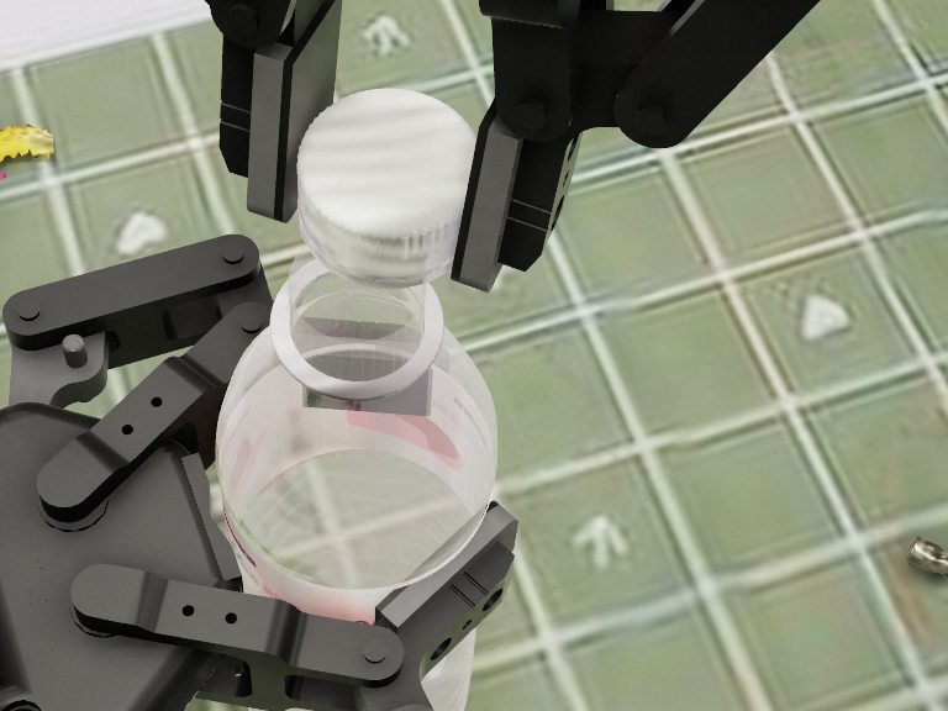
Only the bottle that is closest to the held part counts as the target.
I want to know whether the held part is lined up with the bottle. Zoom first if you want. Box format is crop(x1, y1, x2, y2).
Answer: crop(220, 100, 630, 510)
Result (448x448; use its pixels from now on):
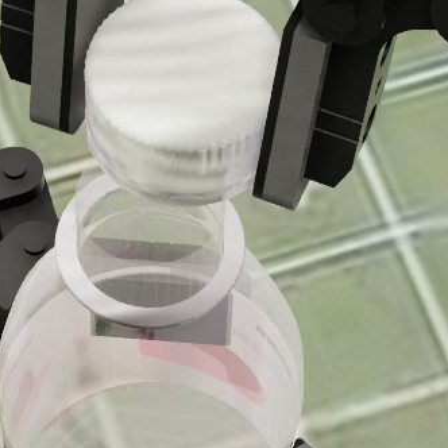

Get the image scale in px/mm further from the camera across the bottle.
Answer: 4.9

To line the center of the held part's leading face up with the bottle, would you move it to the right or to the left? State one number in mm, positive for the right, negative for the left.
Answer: -5.4

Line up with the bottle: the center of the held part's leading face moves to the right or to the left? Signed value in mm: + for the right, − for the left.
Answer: -5.4

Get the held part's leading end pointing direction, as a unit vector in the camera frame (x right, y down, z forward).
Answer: [-0.05, 0.52, 0.85]

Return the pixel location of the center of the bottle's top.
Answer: x=150, y=242

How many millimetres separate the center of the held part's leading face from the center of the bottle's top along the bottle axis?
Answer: 42.5 mm

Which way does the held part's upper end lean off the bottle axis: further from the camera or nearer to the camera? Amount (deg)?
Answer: further, 1°

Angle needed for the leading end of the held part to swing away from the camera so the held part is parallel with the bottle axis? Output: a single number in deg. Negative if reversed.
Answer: 1

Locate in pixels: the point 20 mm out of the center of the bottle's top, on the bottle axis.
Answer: x=150, y=181

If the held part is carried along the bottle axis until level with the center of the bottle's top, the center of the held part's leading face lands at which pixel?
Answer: x=180, y=261

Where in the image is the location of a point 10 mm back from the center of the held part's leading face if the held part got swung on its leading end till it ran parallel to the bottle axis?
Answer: x=185, y=88

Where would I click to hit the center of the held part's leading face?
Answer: x=184, y=124

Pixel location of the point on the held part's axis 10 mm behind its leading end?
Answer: x=186, y=87

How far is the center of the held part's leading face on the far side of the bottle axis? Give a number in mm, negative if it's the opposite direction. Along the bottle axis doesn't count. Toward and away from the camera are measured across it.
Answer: -3.7

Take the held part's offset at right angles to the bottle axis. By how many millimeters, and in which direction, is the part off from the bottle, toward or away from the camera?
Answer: 3.7 mm toward the camera

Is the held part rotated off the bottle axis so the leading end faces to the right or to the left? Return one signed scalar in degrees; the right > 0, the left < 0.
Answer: 0

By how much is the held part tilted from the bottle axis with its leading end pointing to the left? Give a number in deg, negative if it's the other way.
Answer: 0

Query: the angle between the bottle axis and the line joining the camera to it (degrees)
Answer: 31°
